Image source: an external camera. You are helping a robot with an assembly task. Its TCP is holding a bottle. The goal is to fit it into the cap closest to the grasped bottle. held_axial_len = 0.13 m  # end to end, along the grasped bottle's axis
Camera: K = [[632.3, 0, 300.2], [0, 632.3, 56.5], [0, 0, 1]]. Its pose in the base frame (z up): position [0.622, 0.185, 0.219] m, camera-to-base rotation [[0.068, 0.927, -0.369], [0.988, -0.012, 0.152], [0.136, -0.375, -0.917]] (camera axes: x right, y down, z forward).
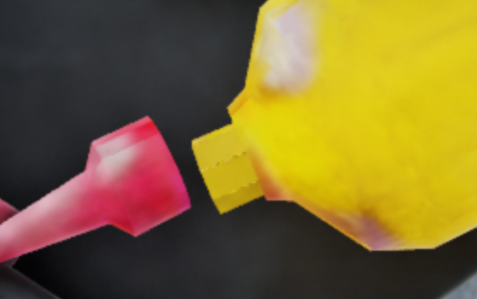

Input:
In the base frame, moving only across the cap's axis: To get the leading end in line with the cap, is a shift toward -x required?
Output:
Yes

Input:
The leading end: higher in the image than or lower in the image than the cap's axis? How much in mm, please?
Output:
5.7 mm lower

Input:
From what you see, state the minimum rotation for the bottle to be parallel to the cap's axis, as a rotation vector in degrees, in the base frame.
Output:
[-12, -5, 5]

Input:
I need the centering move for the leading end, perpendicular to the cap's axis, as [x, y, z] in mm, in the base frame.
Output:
[-5.5, -2.7, -1.2]

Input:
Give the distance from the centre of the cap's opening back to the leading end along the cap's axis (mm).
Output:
5.3

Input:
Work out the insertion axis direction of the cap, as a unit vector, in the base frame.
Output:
[0.42, -0.90, 0.08]

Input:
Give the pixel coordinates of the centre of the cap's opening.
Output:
(167, 162)

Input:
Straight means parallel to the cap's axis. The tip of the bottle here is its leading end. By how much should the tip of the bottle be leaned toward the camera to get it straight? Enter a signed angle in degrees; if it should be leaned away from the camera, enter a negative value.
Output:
14.1°

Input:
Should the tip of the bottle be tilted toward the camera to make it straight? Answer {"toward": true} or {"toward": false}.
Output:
{"toward": true}

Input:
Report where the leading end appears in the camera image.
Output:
(206, 176)

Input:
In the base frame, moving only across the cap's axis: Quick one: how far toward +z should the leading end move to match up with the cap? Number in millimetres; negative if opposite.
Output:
-1.2

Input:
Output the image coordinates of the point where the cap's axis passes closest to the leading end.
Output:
(192, 151)

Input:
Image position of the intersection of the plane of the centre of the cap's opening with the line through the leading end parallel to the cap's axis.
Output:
(180, 189)

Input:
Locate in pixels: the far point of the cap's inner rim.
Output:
(162, 165)

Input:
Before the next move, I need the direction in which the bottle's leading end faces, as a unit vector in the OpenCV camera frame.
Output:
[-0.91, 0.38, -0.13]

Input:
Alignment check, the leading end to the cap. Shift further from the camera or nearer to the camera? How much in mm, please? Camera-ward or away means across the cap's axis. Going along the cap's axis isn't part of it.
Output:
Hard to tell from this view: probably between 6.0 mm nearer and 6.0 mm further. A closer look or another angle would help.

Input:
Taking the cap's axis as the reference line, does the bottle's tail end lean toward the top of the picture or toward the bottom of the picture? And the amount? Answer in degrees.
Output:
1.9° down

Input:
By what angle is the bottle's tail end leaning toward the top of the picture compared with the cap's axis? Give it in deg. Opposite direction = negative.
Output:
-1.9

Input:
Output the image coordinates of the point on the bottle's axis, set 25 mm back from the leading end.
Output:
(323, 125)

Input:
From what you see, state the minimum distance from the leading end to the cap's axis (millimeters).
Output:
6.2
